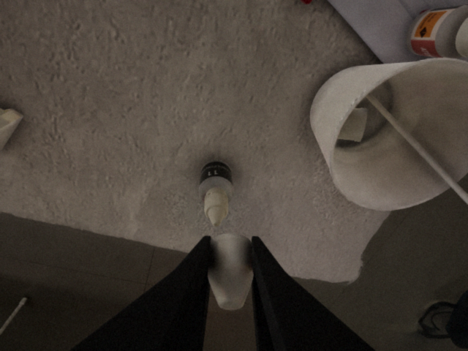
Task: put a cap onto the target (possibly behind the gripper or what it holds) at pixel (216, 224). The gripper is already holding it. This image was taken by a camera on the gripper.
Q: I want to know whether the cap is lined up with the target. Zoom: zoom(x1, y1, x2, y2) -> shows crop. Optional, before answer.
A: zoom(150, 180, 290, 320)
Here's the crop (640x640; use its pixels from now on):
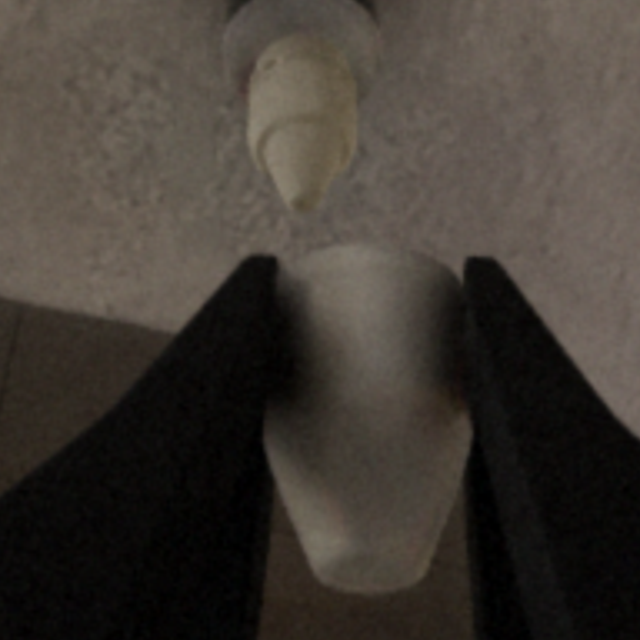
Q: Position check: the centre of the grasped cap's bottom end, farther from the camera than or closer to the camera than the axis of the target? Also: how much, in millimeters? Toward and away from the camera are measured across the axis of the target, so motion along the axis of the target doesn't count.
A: 4 mm closer
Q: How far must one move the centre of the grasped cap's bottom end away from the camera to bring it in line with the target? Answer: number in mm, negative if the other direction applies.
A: 4
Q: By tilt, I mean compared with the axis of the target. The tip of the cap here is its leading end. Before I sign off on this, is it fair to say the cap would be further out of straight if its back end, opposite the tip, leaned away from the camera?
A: Yes
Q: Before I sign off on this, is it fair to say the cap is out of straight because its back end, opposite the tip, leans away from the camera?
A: Yes
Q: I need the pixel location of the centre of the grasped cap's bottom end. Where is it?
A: [365, 298]
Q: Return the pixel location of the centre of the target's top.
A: [302, 204]
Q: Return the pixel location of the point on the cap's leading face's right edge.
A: [464, 298]
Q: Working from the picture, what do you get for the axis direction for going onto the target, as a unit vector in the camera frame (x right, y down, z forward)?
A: [-0.03, -0.49, 0.87]
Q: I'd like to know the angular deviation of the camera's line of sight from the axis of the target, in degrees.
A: 41
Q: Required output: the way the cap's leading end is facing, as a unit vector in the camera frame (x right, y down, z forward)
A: [-0.03, -0.67, 0.74]
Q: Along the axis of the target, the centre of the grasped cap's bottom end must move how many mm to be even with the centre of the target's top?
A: 19 mm
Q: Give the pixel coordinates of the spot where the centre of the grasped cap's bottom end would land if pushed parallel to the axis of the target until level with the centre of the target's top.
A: [362, 175]
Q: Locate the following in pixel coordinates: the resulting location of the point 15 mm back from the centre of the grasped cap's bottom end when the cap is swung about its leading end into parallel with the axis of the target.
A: [369, 426]
